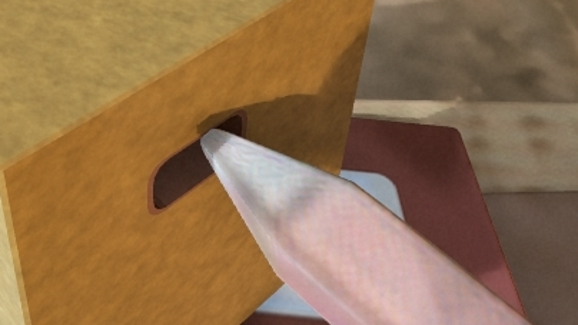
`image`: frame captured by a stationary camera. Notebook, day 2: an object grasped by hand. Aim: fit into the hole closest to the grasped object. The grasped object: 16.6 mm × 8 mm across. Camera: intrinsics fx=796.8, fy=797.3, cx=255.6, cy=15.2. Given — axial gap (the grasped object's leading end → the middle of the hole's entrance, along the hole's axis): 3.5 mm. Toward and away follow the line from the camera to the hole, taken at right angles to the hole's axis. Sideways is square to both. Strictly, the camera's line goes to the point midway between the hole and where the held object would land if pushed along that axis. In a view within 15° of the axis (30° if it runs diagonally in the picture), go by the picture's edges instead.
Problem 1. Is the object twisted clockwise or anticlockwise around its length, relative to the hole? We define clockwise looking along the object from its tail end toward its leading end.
anticlockwise
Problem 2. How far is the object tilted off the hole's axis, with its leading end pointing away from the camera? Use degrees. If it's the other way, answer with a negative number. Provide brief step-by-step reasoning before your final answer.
If it were straight, the object would be seen about 61° from end-on
It's seen about 67° from end-on
Its tail end leans 67 - 61 = 6° further from the camera, so its leading end points nearer to the camera
So: -6
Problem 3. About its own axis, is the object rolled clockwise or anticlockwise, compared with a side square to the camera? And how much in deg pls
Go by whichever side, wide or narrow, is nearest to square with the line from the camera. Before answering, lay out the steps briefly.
Across its leading end, its midline runs from (196, 143) to (215, 127)
Square to the camera, that would run from (197, 145) to (214, 124)
So it's rolled about 25° clockwise
So: 25° clockwise
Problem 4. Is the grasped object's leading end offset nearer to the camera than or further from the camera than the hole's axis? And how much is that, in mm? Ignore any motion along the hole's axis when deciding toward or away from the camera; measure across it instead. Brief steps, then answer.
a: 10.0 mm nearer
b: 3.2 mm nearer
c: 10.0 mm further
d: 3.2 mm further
Leading end at (206, 135), hole at (199, 161)
Gap along the axis ≈ 3.5 mm
Pushed straight in, it lands at (190, 122)
Its miss has a component of 31.0 px nearer to the camera
Scale that way ≈ 3.1 px/mm
Offset = 31.0 / 3.1 = 10.0 mm
So: a
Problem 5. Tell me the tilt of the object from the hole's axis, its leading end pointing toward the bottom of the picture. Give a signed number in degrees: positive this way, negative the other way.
-2
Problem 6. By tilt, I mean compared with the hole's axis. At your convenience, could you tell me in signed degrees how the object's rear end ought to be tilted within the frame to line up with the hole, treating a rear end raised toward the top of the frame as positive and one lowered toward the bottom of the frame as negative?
+2°
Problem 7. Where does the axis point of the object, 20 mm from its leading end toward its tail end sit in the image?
(306, 219)
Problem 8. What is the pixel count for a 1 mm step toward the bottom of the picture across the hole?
6.2
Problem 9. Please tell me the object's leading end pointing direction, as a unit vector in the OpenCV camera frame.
[-0.73, -0.53, 0.43]
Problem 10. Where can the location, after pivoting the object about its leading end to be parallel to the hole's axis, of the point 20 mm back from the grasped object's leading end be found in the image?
(305, 213)
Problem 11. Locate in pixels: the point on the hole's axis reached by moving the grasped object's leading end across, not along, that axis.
(214, 173)
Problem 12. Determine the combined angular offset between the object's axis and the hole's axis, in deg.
6
